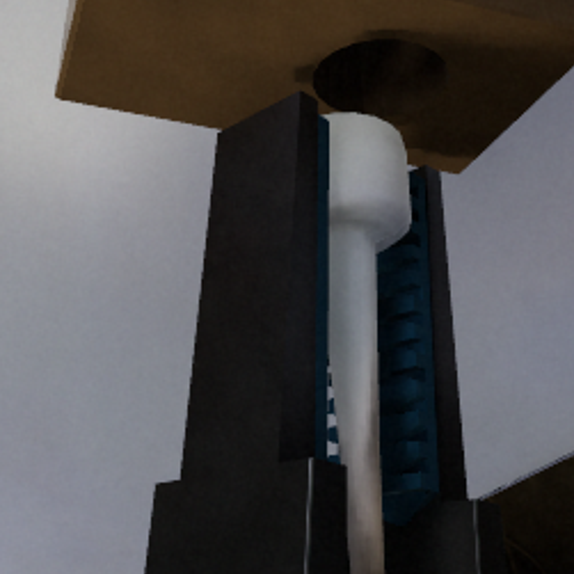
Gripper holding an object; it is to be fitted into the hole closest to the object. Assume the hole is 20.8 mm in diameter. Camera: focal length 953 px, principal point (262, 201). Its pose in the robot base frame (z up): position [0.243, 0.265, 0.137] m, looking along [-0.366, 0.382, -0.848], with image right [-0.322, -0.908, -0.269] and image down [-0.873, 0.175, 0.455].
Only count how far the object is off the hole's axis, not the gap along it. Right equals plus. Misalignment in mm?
-6.5 mm
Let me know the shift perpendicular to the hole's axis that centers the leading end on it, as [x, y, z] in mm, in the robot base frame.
[-1.4, -6.2, -1.1]
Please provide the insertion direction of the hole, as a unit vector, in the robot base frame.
[0.60, 0.00, -0.80]
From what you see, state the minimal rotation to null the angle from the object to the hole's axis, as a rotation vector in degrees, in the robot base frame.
[-2, -1, -2]
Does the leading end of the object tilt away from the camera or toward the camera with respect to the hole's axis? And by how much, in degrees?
away, 2.3 degrees
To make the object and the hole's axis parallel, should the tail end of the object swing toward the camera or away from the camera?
away
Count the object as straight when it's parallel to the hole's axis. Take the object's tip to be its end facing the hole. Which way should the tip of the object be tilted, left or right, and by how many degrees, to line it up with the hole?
Right, 2.5 degrees
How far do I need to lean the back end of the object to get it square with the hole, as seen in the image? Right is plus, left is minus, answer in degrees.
-2.5°
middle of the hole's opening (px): (380, 80)
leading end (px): (339, 149)
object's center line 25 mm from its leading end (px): (349, 303)
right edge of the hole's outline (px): (449, 77)
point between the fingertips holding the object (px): (332, 159)
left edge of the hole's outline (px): (312, 83)
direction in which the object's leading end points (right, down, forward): [-0.02, -0.87, 0.50]
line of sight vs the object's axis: 57.1 degrees
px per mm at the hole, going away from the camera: 3.7
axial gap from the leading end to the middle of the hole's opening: 11.9 mm
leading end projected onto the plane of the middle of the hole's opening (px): (338, 83)
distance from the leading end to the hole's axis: 6.5 mm
